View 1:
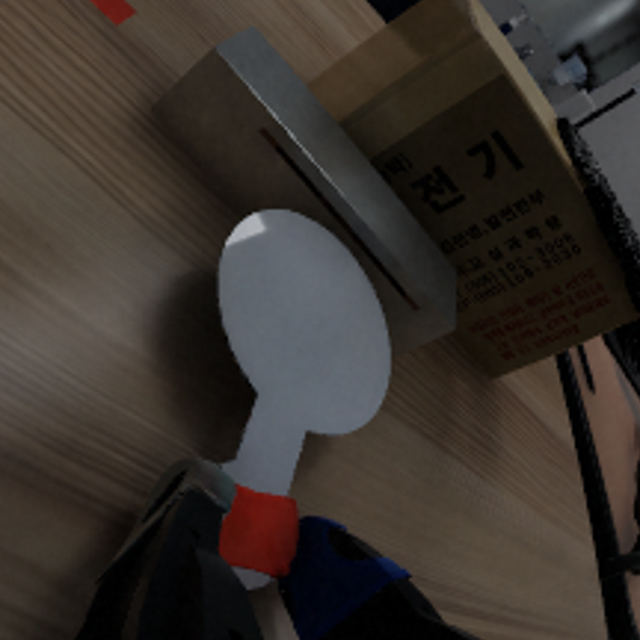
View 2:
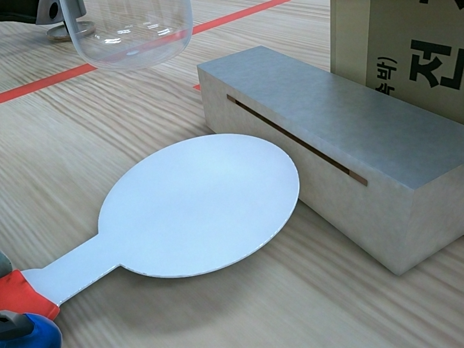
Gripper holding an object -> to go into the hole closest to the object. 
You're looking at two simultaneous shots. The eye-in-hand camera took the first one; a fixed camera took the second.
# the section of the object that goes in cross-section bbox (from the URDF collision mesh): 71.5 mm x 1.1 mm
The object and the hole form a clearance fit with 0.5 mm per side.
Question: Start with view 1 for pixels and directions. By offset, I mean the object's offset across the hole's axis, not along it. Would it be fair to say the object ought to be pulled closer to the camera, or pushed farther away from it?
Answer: pulled
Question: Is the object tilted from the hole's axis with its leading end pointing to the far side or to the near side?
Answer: Near side
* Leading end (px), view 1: [339, 242]
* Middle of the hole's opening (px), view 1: [344, 224]
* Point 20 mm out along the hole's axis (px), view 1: [333, 254]
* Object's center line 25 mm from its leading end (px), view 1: [322, 292]
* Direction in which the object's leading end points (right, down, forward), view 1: [0.20, -0.66, 0.73]
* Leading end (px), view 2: [273, 144]
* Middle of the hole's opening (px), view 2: [282, 130]
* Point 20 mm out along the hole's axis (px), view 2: [239, 148]
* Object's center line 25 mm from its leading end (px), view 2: [221, 177]
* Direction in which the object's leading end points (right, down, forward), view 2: [0.79, -0.50, 0.36]
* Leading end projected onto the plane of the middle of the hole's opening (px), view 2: [286, 138]
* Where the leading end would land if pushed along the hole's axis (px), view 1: [342, 232]
